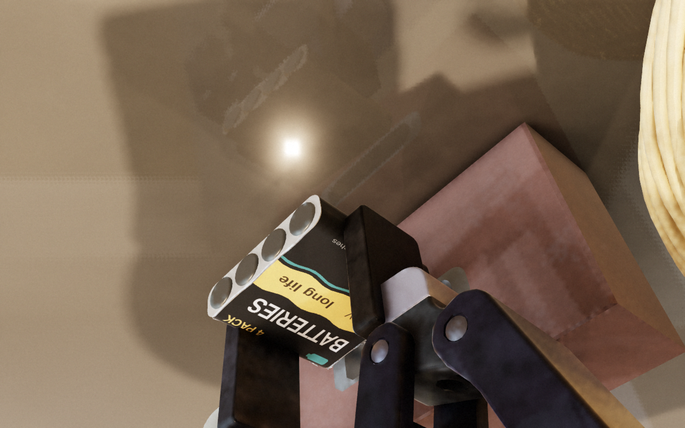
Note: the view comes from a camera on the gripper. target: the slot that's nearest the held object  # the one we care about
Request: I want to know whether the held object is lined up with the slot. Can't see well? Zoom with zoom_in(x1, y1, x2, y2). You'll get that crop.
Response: zoom_in(240, 58, 610, 428)
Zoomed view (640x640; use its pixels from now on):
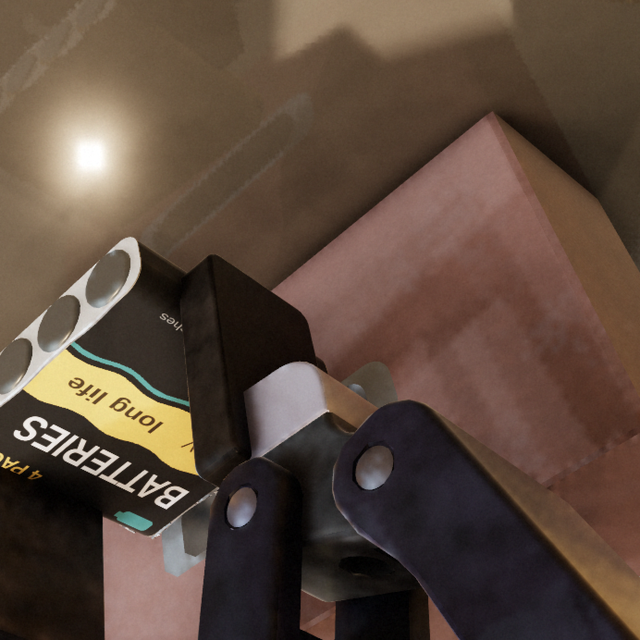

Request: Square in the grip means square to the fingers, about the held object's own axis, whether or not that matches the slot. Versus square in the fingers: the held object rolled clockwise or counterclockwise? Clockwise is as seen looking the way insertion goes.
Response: Counterclockwise

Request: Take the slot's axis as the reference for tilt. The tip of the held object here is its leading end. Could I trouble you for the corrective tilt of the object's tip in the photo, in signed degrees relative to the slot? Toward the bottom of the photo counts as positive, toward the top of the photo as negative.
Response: -2.3°

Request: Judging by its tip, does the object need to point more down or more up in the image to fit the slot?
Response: up

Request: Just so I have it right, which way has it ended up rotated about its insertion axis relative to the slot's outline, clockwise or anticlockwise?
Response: Anticlockwise

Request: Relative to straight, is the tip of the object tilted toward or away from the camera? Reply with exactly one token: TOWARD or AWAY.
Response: AWAY

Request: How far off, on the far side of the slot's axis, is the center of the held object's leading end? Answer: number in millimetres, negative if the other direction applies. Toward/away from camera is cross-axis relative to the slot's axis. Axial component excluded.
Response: -0.2

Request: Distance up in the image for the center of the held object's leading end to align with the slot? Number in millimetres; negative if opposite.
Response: -0.4
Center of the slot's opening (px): (270, 473)
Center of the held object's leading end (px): (232, 452)
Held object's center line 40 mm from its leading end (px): (47, 352)
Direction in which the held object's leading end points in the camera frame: [0.71, 0.46, 0.53]
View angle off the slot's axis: 50.2 degrees
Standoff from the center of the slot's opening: 9.4 mm
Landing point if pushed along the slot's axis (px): (271, 471)
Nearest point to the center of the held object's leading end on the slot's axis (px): (230, 454)
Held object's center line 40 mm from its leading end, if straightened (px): (39, 361)
